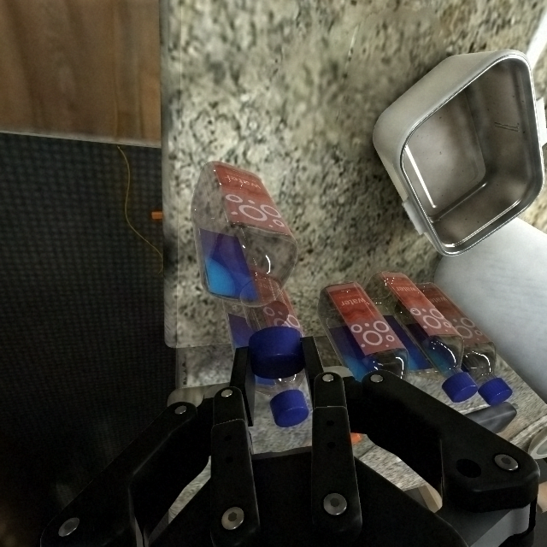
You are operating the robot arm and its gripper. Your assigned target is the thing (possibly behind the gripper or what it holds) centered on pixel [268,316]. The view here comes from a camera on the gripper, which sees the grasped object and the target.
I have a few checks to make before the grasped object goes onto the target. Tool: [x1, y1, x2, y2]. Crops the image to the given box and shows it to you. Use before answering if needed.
[230, 290, 340, 400]
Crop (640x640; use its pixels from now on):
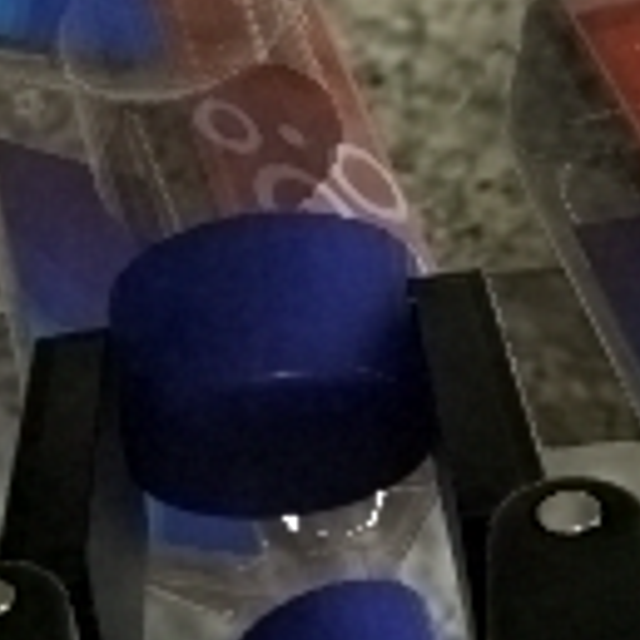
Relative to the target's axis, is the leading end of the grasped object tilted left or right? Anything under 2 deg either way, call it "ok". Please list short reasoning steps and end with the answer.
Leading end at [265, 296]
10 mm back along its center line: [276, 389]
If it were straight, that would be at [293, 377]
The difference has a component of 20.8 px left
At about 10.65 px/mm, that's 20.8 / 10.65 = 2.0 mm
Its back end leans asin(2.0 / 10) = 12° that way, so its leading end points right
So: right
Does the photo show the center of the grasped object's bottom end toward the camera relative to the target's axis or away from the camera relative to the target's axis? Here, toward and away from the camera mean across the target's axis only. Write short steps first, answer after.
Leading end at [265, 296], target at [221, 157]
Gap along the axis ≈ 14.2 mm
Pushed straight on, it lands at [229, 192]
Its miss has a component of 35.7 px away from the camera
Scale that way ≈ 6.55 px/mm
Offset = 35.7 / 6.55 = 5.5 mm
So: away
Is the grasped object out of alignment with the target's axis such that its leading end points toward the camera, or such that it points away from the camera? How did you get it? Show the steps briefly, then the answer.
If it were straight, the grasped object would be seen about 52° from end-on
It's seen about 60° from end-on
Its back end leans 60 - 52 = 8° away from the camera, so its leading end points toward the camera
So: toward
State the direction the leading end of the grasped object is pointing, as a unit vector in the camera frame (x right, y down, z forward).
[-0.10, -0.75, 0.66]
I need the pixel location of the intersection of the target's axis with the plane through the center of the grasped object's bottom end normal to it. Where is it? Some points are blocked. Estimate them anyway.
[257, 261]
